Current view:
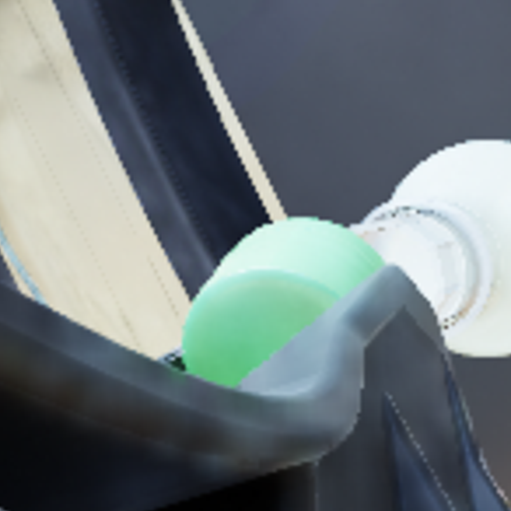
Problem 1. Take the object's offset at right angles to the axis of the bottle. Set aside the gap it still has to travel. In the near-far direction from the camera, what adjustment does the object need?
Move it nearer the camera.

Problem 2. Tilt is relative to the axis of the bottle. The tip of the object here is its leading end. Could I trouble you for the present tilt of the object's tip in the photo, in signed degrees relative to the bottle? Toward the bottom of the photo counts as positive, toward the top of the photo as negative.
-18°
